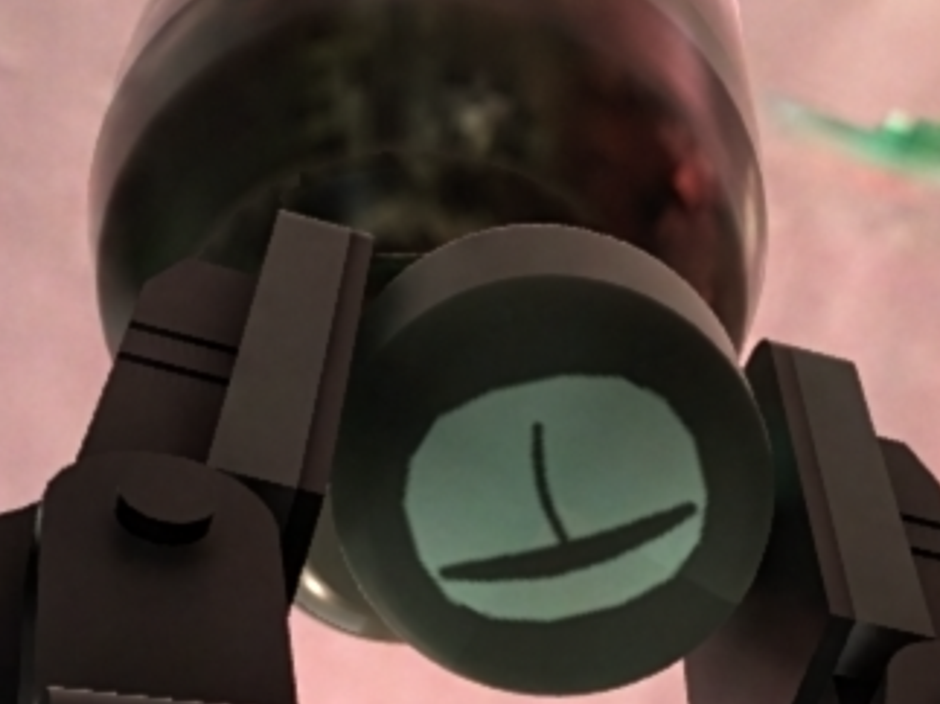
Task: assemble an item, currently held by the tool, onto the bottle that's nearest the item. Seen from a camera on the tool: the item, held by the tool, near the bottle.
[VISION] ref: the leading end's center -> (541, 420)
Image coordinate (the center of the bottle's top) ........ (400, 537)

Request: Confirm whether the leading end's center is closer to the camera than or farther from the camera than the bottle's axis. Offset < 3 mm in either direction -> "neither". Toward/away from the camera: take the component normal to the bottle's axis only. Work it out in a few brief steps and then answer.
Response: Leading end at (541, 420), bottle at (400, 537)
Gap along the axis ≈ 6.1 mm
Pushed straight on, it lands at (543, 377)
Its miss has a component of 171.5 px closer to the camera
Scale that way ≈ 11.54 px/mm
Offset = 171.5 / 11.54 = 14.9 mm
Answer: Closer
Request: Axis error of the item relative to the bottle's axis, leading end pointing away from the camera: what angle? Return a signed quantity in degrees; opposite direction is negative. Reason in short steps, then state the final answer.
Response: If it were straight, the item would be seen about 30° from end-on
It's seen about 20° from end-on
Its tail end leans 30 - 20 = 10° closer to the camera, so its leading end points farther from the camera
Answer: 10
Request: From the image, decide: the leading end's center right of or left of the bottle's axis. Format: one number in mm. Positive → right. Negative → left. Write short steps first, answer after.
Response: Leading end at (541, 420), bottle at (400, 537)
Gap along the axis ≈ 6.1 mm
Pushed straight on, it lands at (543, 377)
Its miss has a component of 127.2 px right
Scale that way ≈ 13.6 px/mm
Offset = 127.2 / 13.6 = 9.4 mm
Answer: 9.4
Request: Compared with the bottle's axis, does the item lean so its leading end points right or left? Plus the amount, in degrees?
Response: 3 degrees left
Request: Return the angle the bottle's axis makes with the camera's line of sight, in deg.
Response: 34
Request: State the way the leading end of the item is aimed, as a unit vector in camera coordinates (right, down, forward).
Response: [-0.13, -0.31, 0.94]
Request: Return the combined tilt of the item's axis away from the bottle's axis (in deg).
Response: 11
